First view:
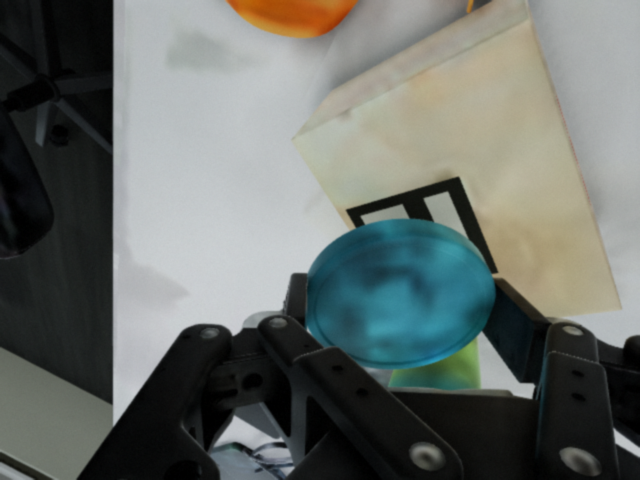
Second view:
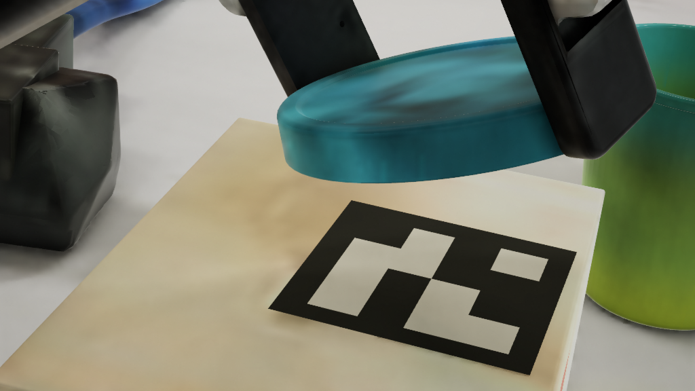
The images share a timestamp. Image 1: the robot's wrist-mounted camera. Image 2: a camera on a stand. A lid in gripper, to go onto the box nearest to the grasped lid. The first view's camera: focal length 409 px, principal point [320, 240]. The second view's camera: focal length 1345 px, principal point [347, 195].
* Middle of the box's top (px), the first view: [456, 225]
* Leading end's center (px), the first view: [394, 293]
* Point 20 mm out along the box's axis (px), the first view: [452, 255]
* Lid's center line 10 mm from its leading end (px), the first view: [398, 312]
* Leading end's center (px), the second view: [464, 125]
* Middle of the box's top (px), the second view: [346, 267]
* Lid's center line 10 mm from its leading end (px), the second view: [456, 76]
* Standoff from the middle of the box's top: 38.3 mm
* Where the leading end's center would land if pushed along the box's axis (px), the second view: [441, 292]
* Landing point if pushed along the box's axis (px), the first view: [410, 234]
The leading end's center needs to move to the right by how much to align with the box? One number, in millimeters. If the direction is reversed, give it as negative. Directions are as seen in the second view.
-20.5
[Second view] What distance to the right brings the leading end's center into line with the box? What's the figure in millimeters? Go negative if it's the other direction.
-20.5
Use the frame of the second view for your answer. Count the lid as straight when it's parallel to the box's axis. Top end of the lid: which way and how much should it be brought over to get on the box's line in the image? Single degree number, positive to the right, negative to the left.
16°
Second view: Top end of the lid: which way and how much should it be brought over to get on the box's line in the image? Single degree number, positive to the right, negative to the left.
16°
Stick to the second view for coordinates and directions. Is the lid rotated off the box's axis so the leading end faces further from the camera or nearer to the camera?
Nearer
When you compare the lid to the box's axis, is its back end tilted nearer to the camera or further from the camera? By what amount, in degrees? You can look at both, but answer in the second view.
Further, 9 deg
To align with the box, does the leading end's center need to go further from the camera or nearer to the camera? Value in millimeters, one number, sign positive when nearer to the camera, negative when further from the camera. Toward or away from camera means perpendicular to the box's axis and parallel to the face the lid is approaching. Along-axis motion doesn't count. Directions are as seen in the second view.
-5.7
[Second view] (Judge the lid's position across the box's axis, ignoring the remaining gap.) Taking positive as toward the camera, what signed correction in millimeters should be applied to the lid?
-5.7 mm
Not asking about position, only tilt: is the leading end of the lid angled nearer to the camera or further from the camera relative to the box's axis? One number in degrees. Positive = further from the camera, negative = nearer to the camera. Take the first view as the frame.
4
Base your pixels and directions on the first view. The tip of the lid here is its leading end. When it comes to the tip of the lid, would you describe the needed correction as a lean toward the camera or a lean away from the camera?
Toward
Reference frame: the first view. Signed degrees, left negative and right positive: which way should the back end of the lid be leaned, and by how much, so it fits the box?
-18°
